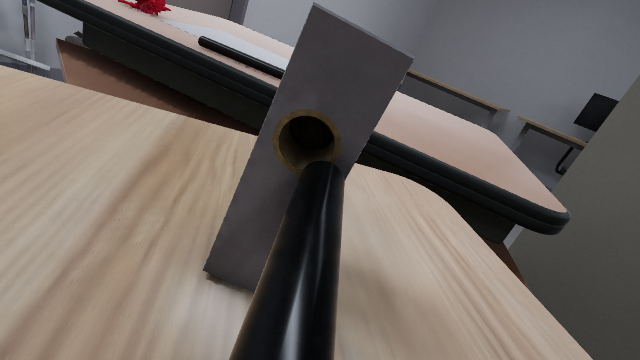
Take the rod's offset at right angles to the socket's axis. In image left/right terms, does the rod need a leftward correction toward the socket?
Yes

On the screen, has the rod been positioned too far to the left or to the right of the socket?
It has been positioned too far to the right.

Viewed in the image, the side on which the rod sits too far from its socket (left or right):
Right

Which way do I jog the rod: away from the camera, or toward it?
toward

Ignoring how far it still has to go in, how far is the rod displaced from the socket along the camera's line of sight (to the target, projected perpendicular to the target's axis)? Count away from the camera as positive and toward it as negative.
+6.6 mm

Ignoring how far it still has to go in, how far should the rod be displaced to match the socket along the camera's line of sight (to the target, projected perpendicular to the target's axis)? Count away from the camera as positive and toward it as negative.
-6.6 mm
